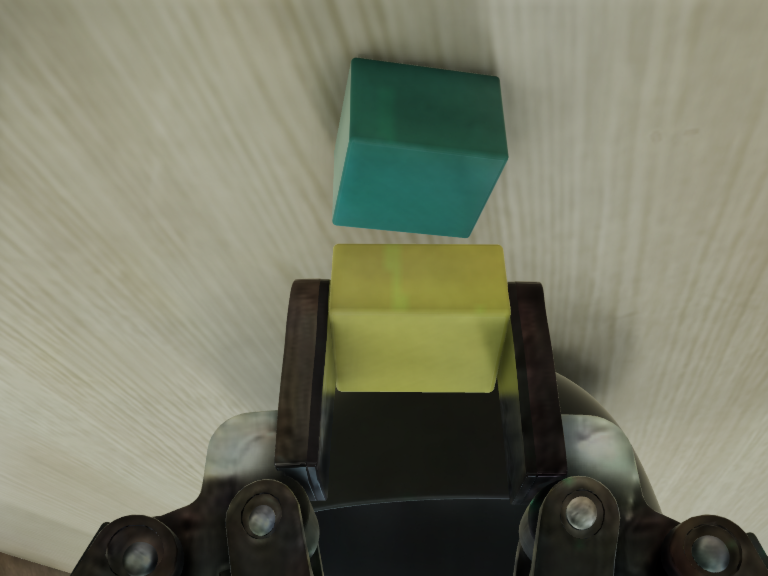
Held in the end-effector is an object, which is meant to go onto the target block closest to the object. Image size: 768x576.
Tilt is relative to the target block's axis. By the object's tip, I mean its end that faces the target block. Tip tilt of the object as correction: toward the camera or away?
As correction, the tip should be tilted 8.2° toward the camera.

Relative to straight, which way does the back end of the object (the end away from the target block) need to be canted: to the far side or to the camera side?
Far side

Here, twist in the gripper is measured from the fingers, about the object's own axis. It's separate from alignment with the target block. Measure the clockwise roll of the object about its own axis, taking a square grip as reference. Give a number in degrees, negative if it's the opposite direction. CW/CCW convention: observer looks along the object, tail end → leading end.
+1.0

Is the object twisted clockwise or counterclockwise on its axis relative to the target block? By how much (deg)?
Counterclockwise, 10.3 deg

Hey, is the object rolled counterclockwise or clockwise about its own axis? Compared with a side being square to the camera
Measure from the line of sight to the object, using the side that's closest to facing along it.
Clockwise

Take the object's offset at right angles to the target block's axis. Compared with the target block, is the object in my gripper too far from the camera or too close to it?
It's too close to the camera.

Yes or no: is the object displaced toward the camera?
Yes

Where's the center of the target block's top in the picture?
(415, 194)

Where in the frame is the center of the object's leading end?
(415, 286)

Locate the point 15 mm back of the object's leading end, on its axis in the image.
(417, 348)

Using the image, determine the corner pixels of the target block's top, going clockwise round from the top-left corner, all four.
(349, 139), (511, 158), (469, 240), (330, 227)

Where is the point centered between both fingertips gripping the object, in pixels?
(416, 297)

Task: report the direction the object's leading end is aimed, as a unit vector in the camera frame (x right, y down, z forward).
[0.01, -0.79, 0.62]

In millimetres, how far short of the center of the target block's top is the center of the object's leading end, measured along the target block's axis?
26 mm

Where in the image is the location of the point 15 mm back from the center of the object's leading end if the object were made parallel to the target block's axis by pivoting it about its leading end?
(417, 353)

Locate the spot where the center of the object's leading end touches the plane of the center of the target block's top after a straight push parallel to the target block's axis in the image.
(412, 184)
